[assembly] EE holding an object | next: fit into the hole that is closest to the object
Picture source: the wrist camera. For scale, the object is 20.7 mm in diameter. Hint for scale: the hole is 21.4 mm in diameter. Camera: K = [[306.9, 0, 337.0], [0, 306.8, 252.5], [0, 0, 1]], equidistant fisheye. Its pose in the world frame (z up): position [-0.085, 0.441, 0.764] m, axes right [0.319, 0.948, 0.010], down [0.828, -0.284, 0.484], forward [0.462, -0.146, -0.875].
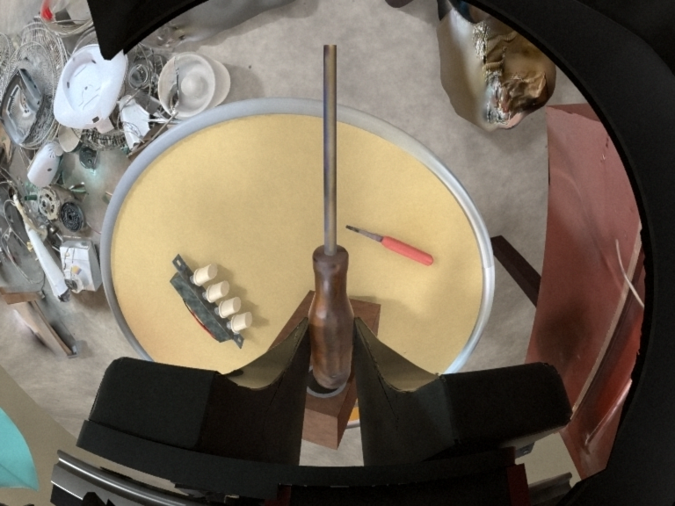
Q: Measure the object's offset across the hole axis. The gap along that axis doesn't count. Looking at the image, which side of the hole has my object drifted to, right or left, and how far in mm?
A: Right, 4.5 mm
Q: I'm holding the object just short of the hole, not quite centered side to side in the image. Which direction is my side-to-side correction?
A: Leftward.
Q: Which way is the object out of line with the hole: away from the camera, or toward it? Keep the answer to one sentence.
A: It is out of line toward the camera.
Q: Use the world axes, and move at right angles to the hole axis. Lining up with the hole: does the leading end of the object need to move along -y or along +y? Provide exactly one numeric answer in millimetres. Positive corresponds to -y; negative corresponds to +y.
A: 4.3
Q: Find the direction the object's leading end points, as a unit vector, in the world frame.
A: [0.94, -0.32, -0.07]
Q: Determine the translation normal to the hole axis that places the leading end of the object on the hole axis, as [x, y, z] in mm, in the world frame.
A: [-1.5, -4.3, -2.0]
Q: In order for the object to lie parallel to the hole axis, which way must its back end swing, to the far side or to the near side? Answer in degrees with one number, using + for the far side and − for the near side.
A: 4
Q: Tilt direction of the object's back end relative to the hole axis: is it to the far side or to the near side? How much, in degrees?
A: 4° to the near side
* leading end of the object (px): (331, 377)
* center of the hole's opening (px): (324, 379)
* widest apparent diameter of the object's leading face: 32 px
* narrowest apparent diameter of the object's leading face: 26 px
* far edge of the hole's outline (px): (323, 365)
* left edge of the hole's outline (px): (305, 379)
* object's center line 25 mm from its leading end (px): (331, 350)
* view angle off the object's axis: 34°
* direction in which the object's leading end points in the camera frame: [-0.01, 0.84, 0.54]
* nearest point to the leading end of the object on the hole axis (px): (323, 374)
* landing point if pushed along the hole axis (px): (331, 382)
